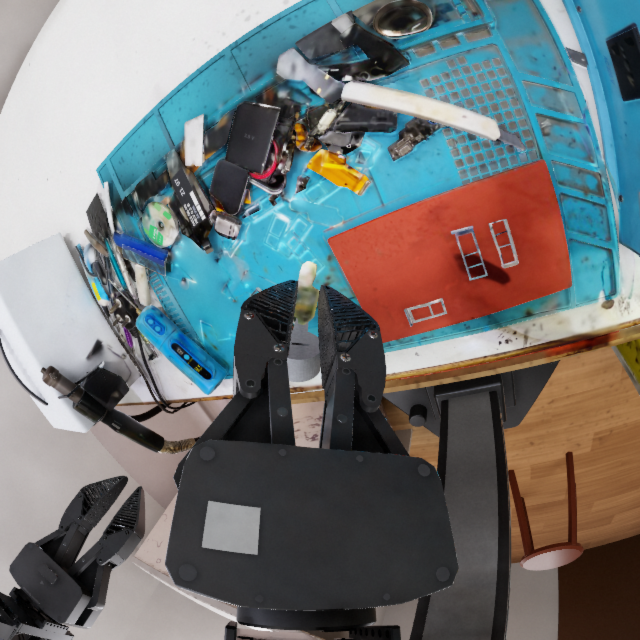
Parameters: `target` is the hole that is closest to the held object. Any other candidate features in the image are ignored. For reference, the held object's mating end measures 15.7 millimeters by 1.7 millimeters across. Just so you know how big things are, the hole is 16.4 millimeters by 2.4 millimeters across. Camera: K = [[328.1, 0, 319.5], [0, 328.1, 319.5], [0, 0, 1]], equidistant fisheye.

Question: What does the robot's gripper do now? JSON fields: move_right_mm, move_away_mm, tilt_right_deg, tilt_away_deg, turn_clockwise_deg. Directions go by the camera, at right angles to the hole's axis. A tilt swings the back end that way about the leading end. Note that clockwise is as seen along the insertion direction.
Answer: {"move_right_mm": -2.4, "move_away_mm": 3.4, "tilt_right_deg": 0, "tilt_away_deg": -3, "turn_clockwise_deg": 7}
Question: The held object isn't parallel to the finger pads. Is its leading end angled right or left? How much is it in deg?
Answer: right, 7°
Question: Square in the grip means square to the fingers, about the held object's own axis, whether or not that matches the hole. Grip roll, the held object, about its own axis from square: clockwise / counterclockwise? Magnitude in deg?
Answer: counterclockwise, 1°
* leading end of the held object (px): [302, 324]
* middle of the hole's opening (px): [297, 344]
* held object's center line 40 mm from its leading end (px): [306, 268]
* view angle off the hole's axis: 53°
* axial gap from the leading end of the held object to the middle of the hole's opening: 0.0188 m
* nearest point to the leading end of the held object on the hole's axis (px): [299, 321]
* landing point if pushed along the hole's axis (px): [301, 347]
